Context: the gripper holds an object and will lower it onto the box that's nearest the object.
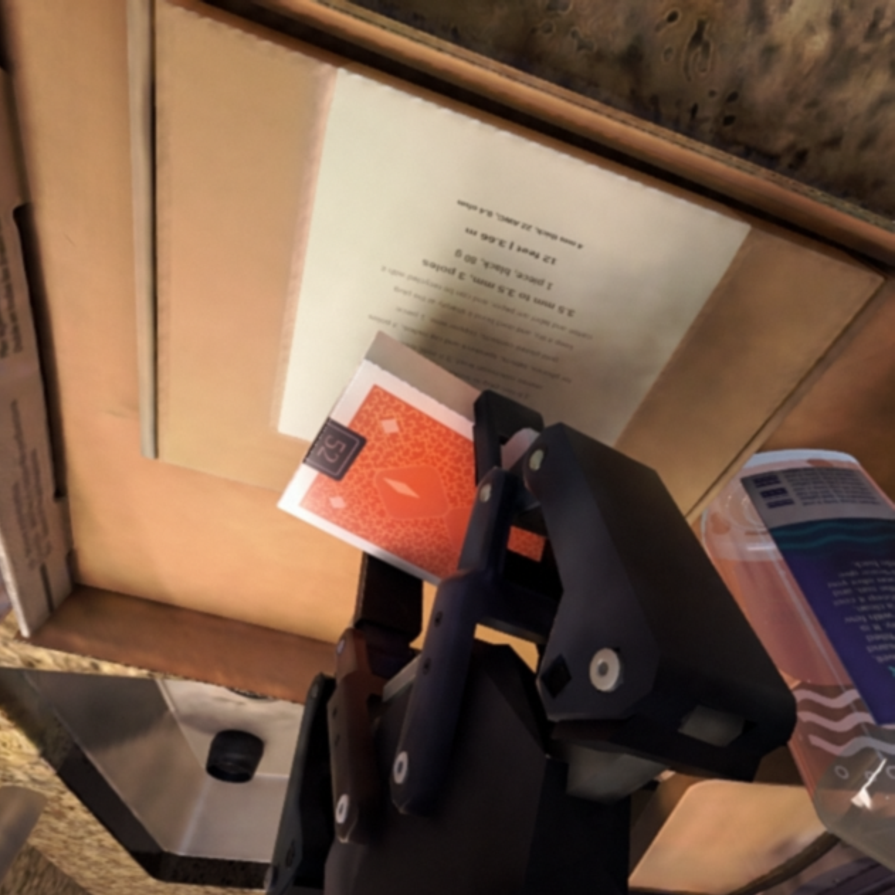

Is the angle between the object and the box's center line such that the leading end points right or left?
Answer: right

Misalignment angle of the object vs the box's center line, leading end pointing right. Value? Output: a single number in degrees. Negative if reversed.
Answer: 4

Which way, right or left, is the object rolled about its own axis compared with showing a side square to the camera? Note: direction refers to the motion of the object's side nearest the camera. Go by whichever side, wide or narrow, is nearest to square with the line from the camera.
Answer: right

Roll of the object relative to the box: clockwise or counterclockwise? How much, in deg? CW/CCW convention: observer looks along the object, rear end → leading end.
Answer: 14° clockwise

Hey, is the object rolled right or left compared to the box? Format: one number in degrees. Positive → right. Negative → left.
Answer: 14

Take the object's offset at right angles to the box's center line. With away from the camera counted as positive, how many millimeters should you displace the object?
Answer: -17 mm

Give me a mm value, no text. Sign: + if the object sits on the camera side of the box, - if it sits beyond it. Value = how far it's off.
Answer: -17

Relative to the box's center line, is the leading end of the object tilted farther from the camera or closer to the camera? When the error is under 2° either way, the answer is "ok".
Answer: ok

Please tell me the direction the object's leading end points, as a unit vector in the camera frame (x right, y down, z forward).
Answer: [0.12, -0.59, 0.80]

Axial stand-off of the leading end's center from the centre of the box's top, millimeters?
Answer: 31 mm

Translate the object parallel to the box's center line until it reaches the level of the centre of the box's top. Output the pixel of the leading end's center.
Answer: [456, 423]

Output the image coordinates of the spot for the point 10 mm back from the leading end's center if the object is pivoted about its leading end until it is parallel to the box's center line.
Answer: [451, 495]

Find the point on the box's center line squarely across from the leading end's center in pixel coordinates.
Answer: [458, 435]

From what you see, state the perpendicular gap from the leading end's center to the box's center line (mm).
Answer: 17
